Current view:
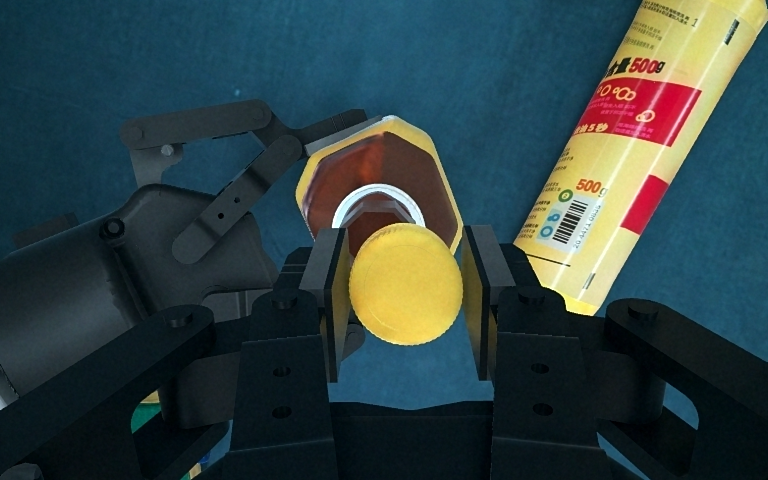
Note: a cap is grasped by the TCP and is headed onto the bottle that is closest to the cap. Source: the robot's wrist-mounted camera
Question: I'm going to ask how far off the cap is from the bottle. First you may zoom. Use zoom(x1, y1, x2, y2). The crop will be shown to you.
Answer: zoom(330, 140, 550, 360)
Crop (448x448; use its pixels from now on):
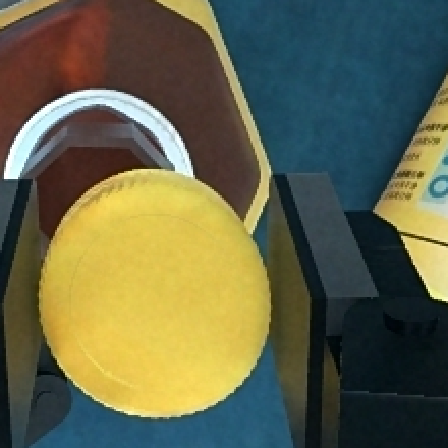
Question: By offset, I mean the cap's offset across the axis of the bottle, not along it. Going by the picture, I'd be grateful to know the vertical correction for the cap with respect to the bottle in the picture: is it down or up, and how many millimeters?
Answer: Up, 6 mm
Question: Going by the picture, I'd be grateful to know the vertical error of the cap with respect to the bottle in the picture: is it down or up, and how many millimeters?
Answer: Down, 6 mm
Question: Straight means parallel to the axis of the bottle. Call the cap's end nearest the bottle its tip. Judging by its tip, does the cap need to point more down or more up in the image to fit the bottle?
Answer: up
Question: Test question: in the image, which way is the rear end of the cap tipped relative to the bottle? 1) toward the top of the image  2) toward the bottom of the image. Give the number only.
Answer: 1
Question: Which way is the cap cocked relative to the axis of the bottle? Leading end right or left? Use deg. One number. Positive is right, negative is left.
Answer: 0
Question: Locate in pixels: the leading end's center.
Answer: (155, 277)
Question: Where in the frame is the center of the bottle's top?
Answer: (96, 218)
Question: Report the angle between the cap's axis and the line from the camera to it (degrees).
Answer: 9°
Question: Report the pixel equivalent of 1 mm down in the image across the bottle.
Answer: 6.9
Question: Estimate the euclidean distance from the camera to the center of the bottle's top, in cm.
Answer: 17.9 cm
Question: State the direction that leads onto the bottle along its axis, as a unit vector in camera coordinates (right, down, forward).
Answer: [0.02, -0.21, 0.98]
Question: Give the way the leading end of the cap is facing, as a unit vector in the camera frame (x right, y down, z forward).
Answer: [0.02, -0.09, 1.00]
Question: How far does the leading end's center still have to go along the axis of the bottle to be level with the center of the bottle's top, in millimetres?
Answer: Unclear from nearly end-on: probably 1 to 20 mm. A look from the side would help.
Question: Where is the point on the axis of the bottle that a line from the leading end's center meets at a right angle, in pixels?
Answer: (95, 232)
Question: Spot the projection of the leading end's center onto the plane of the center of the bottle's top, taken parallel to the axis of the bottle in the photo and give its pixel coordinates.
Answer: (154, 261)
